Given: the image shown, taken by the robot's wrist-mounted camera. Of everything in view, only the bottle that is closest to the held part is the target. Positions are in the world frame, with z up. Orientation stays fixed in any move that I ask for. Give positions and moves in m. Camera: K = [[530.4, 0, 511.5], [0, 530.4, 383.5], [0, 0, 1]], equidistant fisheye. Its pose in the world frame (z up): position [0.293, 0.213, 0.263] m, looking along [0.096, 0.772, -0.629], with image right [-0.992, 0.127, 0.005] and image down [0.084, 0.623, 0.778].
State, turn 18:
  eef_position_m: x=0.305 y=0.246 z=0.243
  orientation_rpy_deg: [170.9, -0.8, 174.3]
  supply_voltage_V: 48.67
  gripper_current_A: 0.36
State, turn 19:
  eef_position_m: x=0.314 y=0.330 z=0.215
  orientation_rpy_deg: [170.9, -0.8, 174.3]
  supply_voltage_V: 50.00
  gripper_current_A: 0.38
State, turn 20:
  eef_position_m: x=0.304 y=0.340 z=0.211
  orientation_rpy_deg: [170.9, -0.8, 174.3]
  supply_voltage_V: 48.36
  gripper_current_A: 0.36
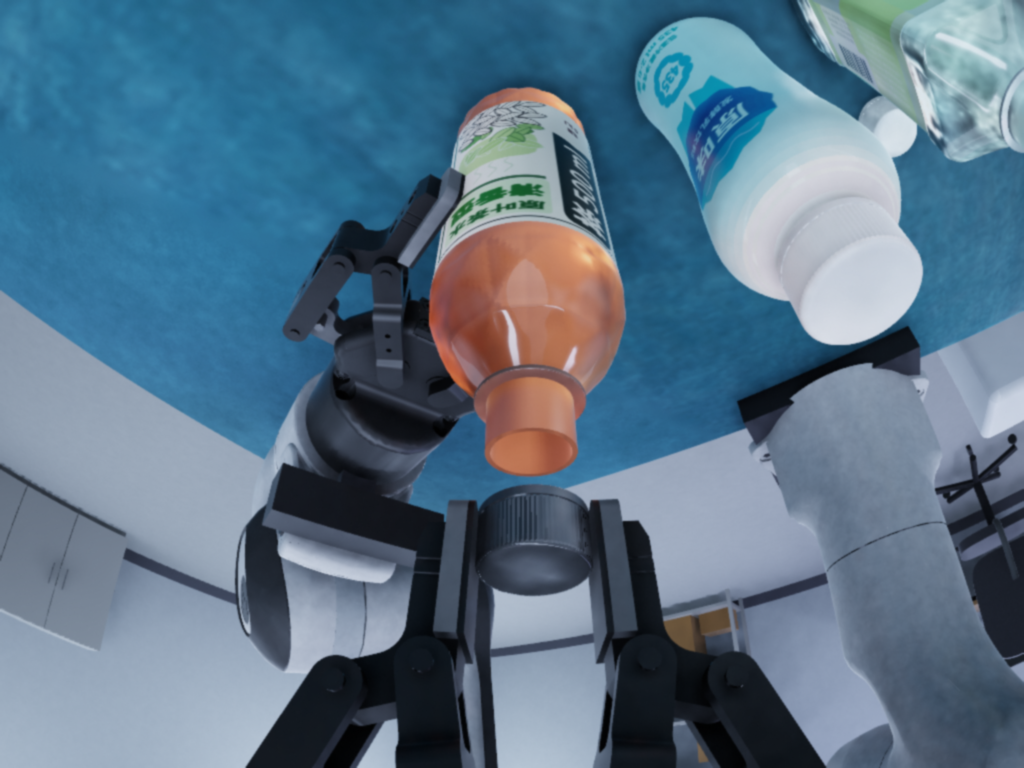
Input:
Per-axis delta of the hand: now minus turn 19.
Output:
x=-0.010 y=0.010 z=-0.004
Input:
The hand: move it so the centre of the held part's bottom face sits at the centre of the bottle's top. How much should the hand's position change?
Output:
x=-0.001 y=-0.009 z=-0.014
